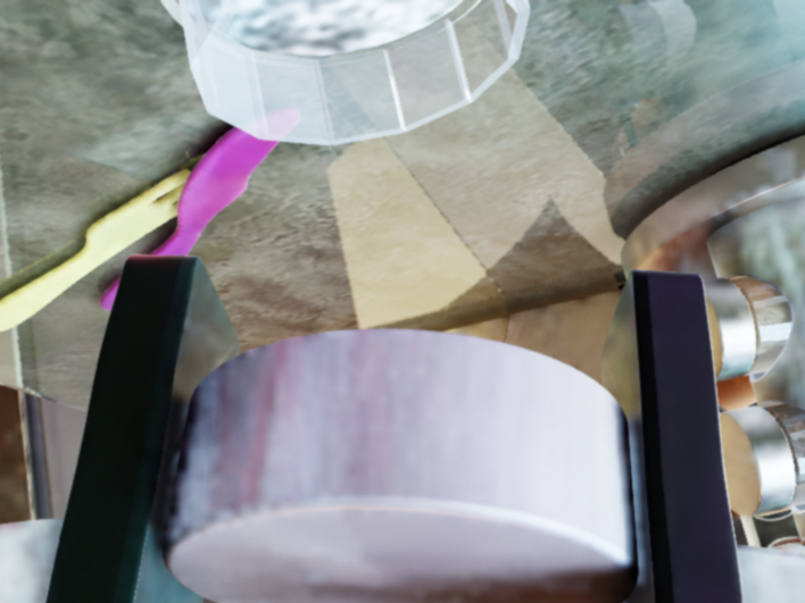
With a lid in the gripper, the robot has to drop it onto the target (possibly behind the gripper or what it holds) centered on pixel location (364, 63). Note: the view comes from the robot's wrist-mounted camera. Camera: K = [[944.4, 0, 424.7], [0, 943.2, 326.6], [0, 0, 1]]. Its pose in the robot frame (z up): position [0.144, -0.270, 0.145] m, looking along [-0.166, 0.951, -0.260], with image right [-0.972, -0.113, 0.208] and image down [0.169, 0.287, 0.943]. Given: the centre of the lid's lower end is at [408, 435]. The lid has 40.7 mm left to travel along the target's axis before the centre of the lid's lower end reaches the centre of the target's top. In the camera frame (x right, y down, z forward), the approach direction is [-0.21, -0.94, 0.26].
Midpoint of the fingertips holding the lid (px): [414, 294]
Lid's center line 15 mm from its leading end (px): [399, 587]
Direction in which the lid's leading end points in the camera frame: [0.04, -0.86, 0.50]
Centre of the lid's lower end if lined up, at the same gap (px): [443, 425]
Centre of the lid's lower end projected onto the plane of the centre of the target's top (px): [333, 77]
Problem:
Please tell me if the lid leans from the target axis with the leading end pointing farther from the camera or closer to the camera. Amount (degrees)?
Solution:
Farther, 16°
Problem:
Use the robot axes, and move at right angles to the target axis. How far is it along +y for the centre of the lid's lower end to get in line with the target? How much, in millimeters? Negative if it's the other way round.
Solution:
-2
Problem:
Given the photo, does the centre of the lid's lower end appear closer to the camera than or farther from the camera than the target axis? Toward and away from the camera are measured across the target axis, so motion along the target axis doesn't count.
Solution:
Farther
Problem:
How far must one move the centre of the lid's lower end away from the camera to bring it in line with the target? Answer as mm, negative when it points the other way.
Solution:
-2
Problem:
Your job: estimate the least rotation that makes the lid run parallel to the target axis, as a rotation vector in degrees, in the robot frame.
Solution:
[-13, -16, 0]
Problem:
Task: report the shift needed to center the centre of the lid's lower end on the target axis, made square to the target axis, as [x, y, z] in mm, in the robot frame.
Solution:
[-3.3, -2.2, 0.0]
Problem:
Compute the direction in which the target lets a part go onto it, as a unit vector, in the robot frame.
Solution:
[0.00, 0.00, -1.00]
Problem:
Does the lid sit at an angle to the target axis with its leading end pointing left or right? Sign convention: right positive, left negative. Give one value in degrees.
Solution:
+14
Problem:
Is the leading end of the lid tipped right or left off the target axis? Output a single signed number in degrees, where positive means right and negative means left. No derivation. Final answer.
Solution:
+14
